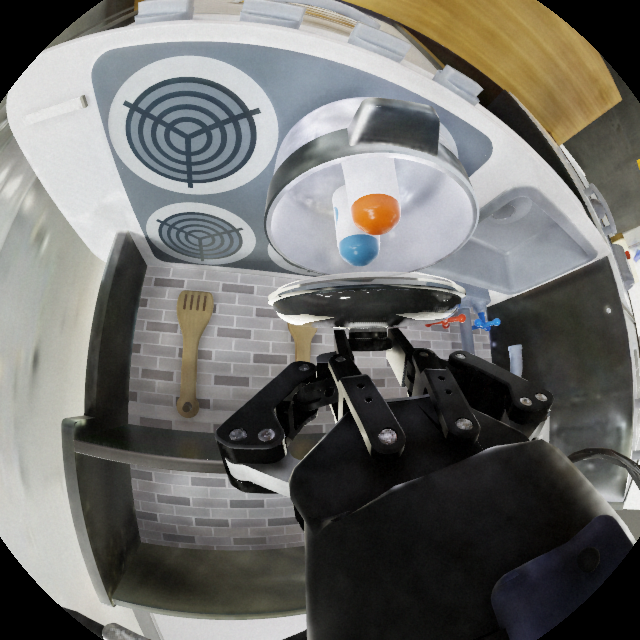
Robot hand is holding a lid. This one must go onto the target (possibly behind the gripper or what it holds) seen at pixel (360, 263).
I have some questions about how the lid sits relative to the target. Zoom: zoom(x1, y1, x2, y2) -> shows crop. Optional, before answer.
zoom(230, 160, 500, 430)
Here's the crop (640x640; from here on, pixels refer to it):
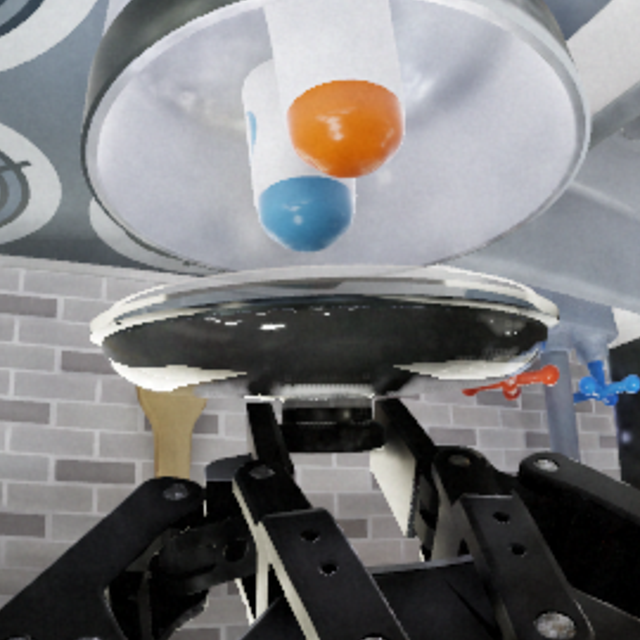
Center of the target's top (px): x=308, y=244
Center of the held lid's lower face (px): x=324, y=318
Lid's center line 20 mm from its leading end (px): x=326, y=393
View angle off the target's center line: 63°
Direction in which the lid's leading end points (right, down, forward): [-0.01, -1.00, 0.08]
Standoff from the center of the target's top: 23.3 mm
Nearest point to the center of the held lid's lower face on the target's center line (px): x=313, y=321
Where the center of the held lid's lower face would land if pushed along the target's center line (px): x=318, y=240
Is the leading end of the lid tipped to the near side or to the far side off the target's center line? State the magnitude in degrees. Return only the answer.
11° to the near side
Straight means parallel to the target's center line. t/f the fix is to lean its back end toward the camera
true
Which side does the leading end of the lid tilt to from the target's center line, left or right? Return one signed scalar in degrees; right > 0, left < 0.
1
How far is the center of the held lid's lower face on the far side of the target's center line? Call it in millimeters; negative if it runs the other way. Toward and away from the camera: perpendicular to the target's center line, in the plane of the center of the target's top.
-1.9
